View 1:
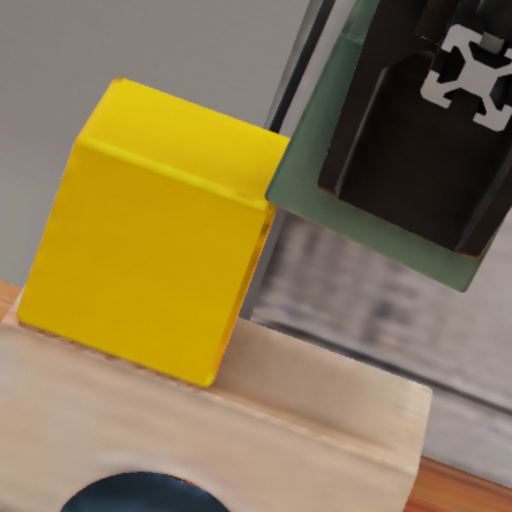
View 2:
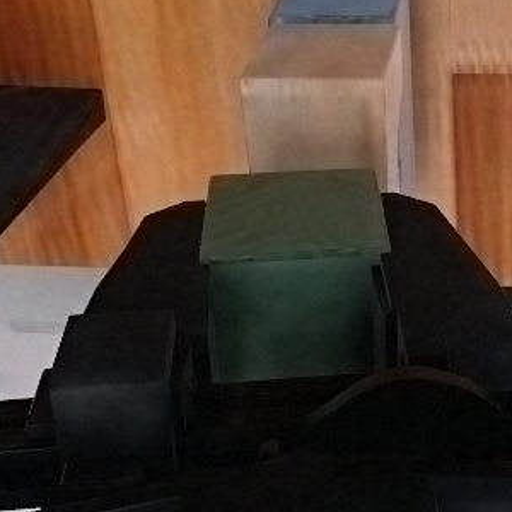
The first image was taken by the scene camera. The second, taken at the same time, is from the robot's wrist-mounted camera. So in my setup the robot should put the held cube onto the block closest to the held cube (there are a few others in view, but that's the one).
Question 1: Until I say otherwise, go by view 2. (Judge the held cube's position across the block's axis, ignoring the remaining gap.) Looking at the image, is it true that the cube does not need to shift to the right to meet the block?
Yes
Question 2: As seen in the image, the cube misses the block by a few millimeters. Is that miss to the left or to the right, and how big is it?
To the right, 3 mm
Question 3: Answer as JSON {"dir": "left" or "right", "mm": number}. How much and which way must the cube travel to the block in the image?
{"dir": "left", "mm": 3}
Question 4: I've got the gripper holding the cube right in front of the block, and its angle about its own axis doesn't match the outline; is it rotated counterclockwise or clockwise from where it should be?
It's rotated 2.1° clockwise from where it should be.
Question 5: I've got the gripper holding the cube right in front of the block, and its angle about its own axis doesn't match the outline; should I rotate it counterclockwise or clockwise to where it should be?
Rotate it 2.1° counterclockwise.
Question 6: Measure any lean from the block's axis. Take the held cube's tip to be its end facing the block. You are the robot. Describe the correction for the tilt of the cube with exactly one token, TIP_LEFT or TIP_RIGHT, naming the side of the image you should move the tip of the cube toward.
TIP_RIGHT
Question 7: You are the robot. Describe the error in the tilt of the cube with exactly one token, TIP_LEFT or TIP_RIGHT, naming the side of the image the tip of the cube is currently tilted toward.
TIP_LEFT
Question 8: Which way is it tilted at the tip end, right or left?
left
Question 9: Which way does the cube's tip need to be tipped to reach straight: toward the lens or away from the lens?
Toward the lens, by 8.6°.
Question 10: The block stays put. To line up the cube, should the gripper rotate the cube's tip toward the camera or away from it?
Rotate the tip 8.6° toward the camera.
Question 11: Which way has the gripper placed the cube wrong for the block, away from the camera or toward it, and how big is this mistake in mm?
Away from the camera, 1 mm.
